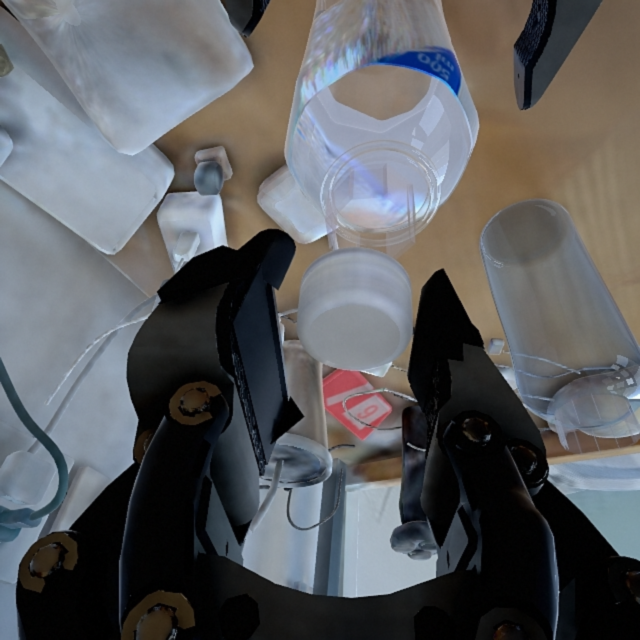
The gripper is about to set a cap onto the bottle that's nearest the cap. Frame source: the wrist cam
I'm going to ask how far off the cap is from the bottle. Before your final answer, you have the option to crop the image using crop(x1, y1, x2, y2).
crop(240, 150, 500, 410)
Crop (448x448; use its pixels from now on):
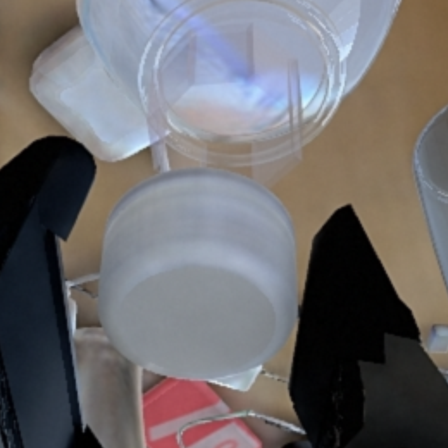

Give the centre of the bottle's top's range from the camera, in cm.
12.8 cm

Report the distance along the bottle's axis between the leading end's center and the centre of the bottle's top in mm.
6.7 mm

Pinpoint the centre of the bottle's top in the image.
[225, 141]

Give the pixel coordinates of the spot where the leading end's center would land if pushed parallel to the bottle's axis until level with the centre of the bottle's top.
[199, 213]

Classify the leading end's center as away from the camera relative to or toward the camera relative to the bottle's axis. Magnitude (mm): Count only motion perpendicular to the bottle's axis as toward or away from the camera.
away, 14.4 mm

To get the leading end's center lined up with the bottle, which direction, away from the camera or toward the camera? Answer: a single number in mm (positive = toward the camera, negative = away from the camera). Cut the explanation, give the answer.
+14.4

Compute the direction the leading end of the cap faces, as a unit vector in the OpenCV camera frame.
[0.07, -0.72, 0.69]

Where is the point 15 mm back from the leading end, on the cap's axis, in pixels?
[196, 311]

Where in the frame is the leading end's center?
[198, 241]
